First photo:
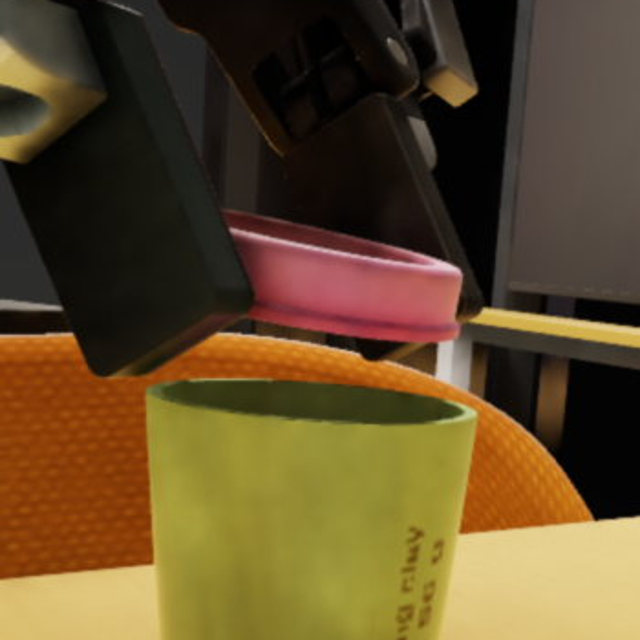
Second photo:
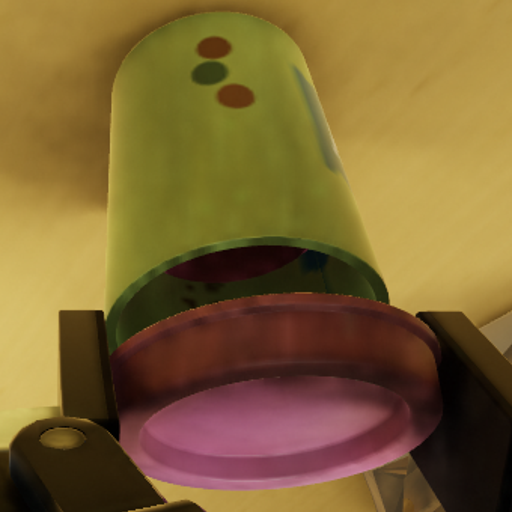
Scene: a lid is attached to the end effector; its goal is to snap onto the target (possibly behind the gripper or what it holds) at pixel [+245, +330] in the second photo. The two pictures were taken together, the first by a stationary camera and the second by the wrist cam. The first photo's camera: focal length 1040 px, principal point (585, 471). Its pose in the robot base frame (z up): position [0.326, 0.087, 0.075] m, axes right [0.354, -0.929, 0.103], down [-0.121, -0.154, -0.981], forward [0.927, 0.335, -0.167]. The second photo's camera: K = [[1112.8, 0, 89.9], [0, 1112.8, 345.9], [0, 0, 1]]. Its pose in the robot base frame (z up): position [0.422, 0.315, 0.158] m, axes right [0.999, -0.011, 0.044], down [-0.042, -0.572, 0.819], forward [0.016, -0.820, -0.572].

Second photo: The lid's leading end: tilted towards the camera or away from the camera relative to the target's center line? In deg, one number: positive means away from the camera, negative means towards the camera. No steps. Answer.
-8

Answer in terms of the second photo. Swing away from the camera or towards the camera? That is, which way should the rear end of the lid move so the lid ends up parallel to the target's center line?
towards

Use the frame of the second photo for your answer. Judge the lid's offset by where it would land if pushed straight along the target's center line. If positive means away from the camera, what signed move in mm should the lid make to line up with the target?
+6.5 mm

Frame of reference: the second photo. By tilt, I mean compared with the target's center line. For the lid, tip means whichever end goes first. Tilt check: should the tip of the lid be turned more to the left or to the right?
left
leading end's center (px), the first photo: (286, 300)
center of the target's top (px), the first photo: (318, 398)
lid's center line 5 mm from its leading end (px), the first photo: (292, 264)
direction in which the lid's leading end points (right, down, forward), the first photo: [-0.22, 0.95, 0.22]
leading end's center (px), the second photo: (266, 375)
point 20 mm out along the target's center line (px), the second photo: (262, 440)
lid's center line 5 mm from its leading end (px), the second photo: (270, 407)
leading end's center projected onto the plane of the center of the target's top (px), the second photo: (254, 304)
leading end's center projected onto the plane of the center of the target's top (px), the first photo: (281, 392)

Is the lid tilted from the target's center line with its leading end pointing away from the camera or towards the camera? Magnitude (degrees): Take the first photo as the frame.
away, 5°
